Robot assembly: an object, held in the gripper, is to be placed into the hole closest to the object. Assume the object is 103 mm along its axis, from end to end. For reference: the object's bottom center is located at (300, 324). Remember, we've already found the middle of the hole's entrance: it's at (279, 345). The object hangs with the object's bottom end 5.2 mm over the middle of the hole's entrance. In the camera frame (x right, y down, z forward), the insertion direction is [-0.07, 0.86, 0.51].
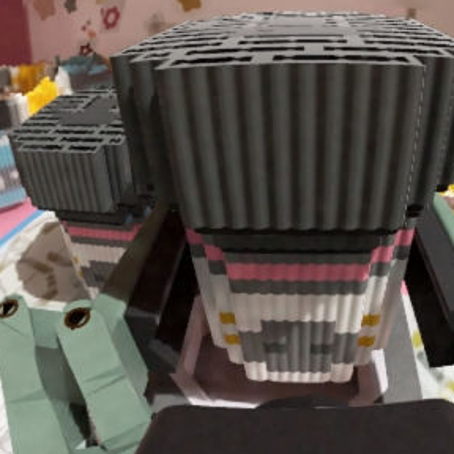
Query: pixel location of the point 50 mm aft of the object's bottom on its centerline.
(300, 210)
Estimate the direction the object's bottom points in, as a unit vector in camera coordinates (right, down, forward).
[0.03, 0.87, 0.49]
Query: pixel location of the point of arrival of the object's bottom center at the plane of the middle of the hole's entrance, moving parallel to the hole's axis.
(299, 333)
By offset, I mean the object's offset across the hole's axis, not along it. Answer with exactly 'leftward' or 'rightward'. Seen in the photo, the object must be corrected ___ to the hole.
leftward
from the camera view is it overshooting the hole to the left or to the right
to the right
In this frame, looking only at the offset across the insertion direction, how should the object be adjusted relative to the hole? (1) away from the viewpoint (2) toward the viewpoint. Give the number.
2
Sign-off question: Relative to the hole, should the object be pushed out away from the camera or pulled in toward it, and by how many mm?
In toward the camera, 7.1 mm
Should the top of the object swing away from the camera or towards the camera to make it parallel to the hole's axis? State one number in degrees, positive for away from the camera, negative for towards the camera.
-1
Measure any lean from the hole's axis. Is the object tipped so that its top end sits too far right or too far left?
left
